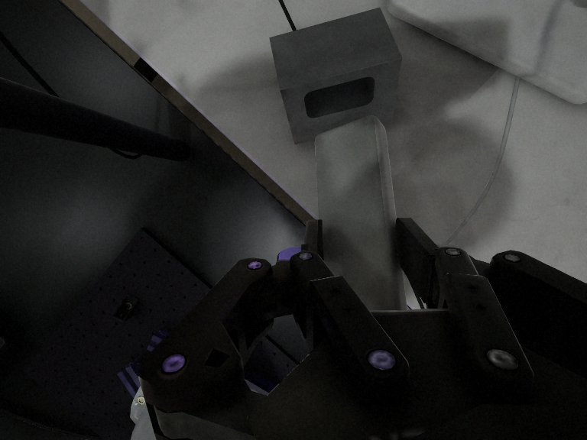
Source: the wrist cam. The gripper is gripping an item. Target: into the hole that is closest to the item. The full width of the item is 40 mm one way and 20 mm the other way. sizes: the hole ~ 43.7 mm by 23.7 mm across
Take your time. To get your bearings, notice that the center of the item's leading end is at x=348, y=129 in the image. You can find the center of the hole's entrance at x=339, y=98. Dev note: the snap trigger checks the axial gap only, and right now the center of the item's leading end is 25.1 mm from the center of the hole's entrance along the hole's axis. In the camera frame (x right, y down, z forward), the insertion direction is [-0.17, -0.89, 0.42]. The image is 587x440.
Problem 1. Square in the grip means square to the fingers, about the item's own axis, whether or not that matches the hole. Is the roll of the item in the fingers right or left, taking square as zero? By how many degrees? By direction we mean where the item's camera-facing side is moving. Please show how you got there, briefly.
Across its leading end, its midline runs from x=321, y=139 to x=378, y=118
Square in the fingers, that would run from x=317, y=130 to x=380, y=128
So it's rolled about 33° left
Final answer: 33° left
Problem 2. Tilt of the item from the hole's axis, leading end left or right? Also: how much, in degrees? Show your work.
Leading end at x=348, y=129
50 mm back along its center line: x=355, y=209
If it were straight, that would be at x=371, y=203
The difference has a component of 17.2 px left
At about 1.9 px/mm, that's 17.2 / 1.9 = 9.1 mm
Its rear end leans asin(9.1 / 50) = 10° that way, so its leading end points right
Final answer: 10° right
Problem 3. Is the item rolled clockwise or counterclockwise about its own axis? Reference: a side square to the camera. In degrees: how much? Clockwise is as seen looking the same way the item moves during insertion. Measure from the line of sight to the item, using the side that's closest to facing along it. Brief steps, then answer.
Across its leading end, its midline runs from x=321, y=139 to x=378, y=118
Square to the camera, that would run from x=317, y=133 to x=380, y=125
So it's rolled about 23° counterclockwise
Final answer: 23° counterclockwise
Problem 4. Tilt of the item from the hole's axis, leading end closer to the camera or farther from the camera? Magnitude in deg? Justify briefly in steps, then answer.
If it were straight, the item would be seen about 53° from end-on
It's seen about 59° from end-on
Its rear end leans 59 - 53 = 6° farther from the camera, so its leading end points closer to the camera
Final answer: 6° closer
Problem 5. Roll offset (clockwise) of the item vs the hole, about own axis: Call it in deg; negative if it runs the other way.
-26
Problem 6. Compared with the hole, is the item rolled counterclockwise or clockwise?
Counterclockwise
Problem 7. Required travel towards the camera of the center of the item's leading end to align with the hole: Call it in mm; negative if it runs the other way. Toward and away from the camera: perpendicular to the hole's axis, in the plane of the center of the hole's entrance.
-0.4
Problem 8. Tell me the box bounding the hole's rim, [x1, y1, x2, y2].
[302, 74, 375, 119]
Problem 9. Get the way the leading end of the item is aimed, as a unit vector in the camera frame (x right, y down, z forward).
[-0.03, -0.96, 0.28]
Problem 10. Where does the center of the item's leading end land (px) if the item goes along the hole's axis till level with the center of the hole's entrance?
x=339, y=98
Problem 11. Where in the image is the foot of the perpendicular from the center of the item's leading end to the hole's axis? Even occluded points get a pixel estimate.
x=349, y=129
